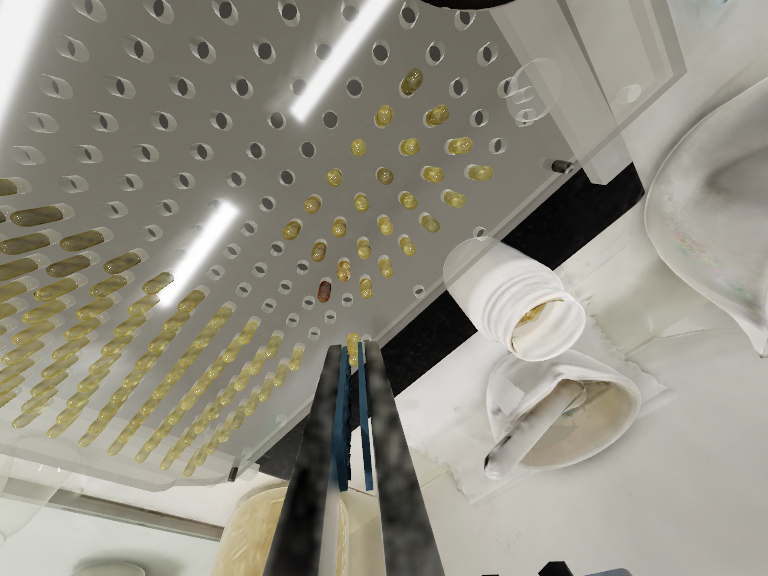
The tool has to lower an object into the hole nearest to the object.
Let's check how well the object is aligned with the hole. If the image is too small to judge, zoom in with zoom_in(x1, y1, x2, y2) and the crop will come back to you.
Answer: zoom_in(310, 280, 430, 400)
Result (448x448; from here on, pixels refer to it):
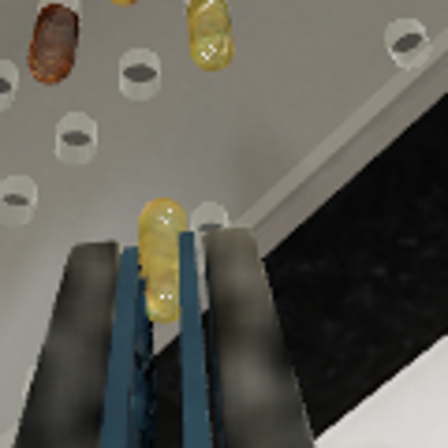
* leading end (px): (162, 206)
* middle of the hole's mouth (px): (139, 82)
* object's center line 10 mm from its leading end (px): (164, 258)
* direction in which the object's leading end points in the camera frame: [-0.13, -0.46, 0.88]
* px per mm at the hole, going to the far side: 5.7
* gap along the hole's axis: 26 mm
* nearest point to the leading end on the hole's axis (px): (137, 185)
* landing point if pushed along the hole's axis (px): (160, 102)
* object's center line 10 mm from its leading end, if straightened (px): (163, 257)
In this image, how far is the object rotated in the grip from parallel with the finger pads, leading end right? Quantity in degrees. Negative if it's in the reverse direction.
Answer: 0
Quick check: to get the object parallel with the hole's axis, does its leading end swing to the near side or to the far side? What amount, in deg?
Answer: 1° to the far side
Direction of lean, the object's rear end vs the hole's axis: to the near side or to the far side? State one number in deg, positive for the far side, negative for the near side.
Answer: 1
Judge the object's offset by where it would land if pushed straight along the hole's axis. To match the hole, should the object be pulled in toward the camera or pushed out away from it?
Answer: Pulled in
